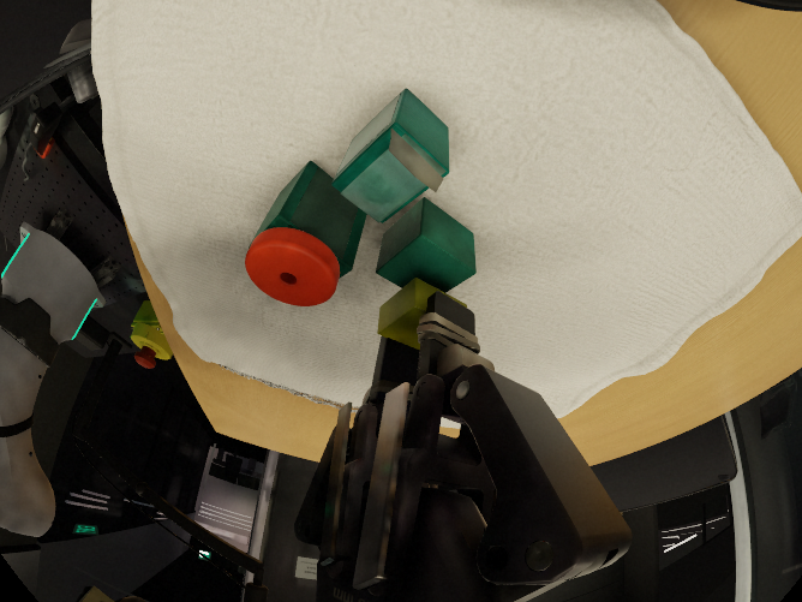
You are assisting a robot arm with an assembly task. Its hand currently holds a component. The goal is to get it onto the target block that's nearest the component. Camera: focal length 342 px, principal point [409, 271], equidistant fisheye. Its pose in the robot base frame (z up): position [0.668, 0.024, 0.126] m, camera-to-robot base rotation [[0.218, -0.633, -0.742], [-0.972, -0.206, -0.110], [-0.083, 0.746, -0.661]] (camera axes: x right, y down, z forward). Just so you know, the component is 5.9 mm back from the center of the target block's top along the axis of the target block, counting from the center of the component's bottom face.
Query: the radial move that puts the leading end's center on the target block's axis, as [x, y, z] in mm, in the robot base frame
[14.4, 3.2, 0.0]

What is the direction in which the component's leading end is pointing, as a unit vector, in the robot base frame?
[-0.03, 0.05, -1.00]

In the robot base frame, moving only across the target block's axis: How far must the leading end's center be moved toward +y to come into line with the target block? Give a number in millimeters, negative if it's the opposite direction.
3

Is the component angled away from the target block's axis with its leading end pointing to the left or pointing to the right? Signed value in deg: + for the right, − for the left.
-3

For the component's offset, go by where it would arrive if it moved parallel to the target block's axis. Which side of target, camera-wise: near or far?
Far.

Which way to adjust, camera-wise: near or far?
Near.

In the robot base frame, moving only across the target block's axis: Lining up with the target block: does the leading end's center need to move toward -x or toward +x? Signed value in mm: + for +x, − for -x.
14

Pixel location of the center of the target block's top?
[425, 273]

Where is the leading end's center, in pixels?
[423, 305]

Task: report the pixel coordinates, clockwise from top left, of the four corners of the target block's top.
[374, 273], [420, 234], [477, 273], [428, 304]

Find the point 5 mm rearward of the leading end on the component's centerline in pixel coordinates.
[423, 314]

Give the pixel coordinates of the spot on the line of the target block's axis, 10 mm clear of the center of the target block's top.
[424, 292]

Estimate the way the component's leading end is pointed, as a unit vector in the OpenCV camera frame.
[0.03, -0.74, 0.68]

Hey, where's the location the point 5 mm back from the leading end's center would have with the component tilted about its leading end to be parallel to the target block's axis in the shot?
[422, 314]

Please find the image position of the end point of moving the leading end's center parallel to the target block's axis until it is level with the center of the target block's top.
[424, 294]
